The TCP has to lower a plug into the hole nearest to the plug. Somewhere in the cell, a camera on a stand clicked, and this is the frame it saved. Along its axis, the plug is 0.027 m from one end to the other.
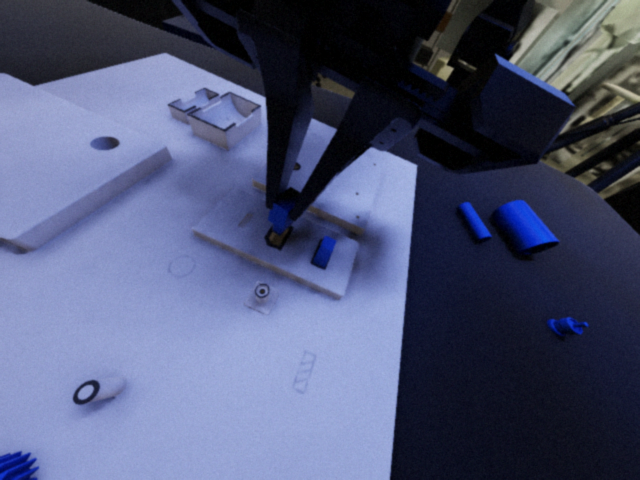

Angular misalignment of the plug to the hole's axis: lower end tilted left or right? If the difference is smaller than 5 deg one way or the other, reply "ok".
left
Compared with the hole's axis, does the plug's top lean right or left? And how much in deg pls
right, 6 deg
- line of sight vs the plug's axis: 43 deg
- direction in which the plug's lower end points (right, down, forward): [-0.33, 0.60, 0.73]
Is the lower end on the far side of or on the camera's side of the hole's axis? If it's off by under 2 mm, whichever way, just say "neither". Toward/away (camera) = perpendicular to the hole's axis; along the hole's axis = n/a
neither
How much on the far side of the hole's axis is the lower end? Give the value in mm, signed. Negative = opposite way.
0.0
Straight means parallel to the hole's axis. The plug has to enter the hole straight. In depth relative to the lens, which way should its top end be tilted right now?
Toward the lens
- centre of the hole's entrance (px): [278, 234]
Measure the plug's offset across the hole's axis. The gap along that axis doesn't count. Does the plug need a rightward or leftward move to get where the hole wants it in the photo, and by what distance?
Leftward, 1.6 mm
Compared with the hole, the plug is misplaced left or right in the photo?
Right
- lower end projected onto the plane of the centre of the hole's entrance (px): [280, 234]
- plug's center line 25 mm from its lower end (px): [289, 200]
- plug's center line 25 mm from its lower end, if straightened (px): [284, 203]
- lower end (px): [281, 226]
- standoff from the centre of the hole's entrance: 10.5 mm
